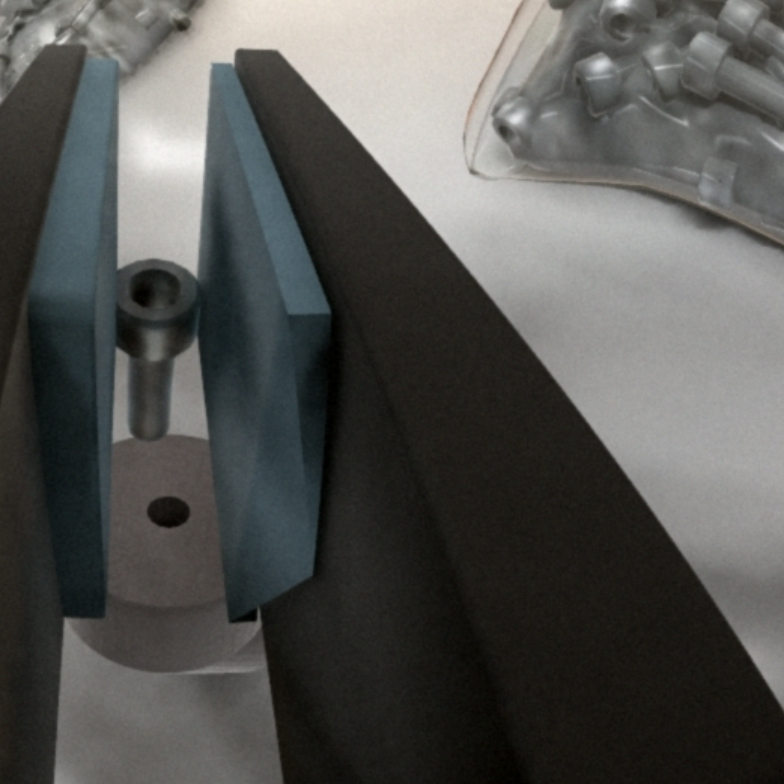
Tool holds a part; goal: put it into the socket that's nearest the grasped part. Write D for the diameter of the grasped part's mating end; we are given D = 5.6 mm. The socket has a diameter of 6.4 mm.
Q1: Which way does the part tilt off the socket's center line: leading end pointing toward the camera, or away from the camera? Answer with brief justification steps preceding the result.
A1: If it were straight, the part would be seen about 47° from end-on
It's seen about 32° from end-on
Its back end leans 47 - 32 = 15° toward the camera, so its leading end points away from the camera
Final answer: Away
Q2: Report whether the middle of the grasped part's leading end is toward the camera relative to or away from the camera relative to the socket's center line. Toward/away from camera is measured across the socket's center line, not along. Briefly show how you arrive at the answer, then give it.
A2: Leading end at (148, 425), socket at (168, 511)
Gap along the axis ≈ 20.4 mm
Pushed straight in, it lands at (146, 524)
Its miss has a component of 13.4 px toward the camera
Scale that way ≈ 5.07 px/mm
Offset = 13.4 / 5.07 = 2.6 mm
Final answer: Toward
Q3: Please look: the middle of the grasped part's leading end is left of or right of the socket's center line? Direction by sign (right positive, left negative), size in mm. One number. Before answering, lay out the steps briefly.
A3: Leading end at (148, 425), socket at (168, 511)
Gap along the axis ≈ 20.4 mm
Pushed straight in, it lands at (146, 524)
Its miss has a component of 21.7 px left
Scale that way ≈ 6.88 px/mm
Offset = 21.7 / 6.88 = 3.2 mm
Final answer: -3.2
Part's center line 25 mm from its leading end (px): (154, 295)
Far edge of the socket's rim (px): (168, 496)
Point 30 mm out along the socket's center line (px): (175, 355)
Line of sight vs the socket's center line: 40 deg
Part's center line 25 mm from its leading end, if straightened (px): (151, 256)
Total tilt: 15 deg
